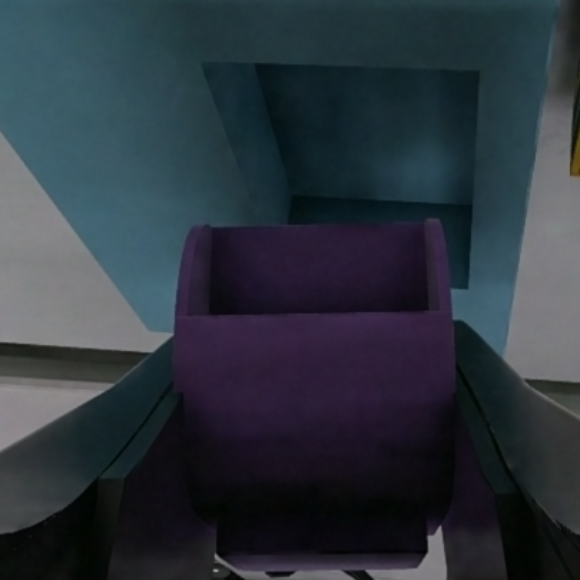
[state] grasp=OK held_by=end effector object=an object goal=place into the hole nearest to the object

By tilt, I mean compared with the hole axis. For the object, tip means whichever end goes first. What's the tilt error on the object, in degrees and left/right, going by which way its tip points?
8° left
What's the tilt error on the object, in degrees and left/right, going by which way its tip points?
8° left
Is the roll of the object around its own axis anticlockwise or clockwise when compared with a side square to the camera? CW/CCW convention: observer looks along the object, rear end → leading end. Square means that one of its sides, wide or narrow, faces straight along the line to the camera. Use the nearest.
Anticlockwise
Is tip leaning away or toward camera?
toward
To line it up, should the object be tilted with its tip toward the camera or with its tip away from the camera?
Tilt it 3° with its tip away from the camera.
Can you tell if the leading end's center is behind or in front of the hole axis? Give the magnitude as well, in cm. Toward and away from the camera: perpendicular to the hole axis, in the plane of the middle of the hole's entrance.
0.00 cm
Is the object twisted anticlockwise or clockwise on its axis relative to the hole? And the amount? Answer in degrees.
4° clockwise
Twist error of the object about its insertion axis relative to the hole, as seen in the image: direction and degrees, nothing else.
clockwise 4°
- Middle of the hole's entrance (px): (357, 195)
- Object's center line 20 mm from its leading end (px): (323, 394)
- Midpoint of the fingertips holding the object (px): (322, 315)
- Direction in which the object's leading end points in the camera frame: [-0.01, -0.92, 0.40]
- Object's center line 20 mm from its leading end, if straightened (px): (304, 391)
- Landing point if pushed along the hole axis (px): (332, 192)
